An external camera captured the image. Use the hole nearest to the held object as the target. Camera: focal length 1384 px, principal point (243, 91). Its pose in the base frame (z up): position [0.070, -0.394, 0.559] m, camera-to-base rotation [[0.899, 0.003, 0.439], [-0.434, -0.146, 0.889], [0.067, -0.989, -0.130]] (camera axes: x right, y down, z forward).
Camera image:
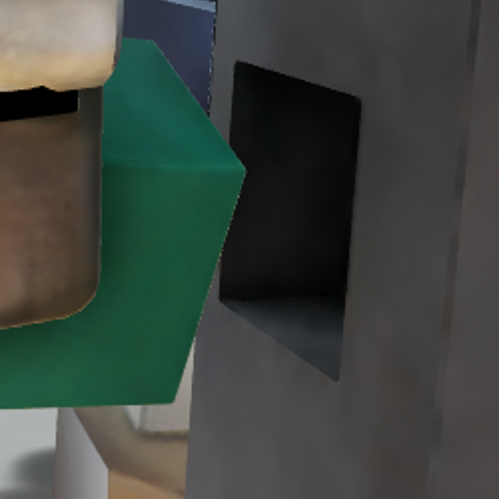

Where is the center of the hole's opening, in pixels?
(283, 209)

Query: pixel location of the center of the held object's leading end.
(165, 215)

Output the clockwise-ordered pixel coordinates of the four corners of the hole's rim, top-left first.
(234, 59), (362, 98), (338, 383), (218, 301)

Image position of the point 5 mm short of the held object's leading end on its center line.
(122, 214)

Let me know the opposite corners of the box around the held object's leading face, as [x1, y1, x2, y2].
[97, 38, 250, 407]

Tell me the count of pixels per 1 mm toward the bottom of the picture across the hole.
8.7

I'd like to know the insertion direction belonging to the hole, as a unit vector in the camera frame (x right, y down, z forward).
[0.90, 0.00, 0.44]

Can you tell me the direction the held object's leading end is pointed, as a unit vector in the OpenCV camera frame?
[0.89, 0.07, 0.45]

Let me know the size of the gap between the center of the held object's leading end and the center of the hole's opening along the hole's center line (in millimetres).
14.8 mm

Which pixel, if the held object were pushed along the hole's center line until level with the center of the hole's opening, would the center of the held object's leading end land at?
(283, 210)

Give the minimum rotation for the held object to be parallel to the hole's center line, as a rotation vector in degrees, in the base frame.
[0, -4, 0]

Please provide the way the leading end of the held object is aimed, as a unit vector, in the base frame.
[1.00, 0.00, -0.07]

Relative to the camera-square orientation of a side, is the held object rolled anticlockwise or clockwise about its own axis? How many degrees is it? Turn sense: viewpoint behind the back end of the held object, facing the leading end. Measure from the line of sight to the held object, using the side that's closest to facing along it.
clockwise, 32°

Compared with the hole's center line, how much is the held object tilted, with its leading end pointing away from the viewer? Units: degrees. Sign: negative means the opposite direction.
1

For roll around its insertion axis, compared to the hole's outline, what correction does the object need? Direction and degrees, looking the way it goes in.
Counterclockwise 19°

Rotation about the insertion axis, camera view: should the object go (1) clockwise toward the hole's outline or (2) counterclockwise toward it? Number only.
2

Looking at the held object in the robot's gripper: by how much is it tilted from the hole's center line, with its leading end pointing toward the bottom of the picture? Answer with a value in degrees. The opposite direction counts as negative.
4
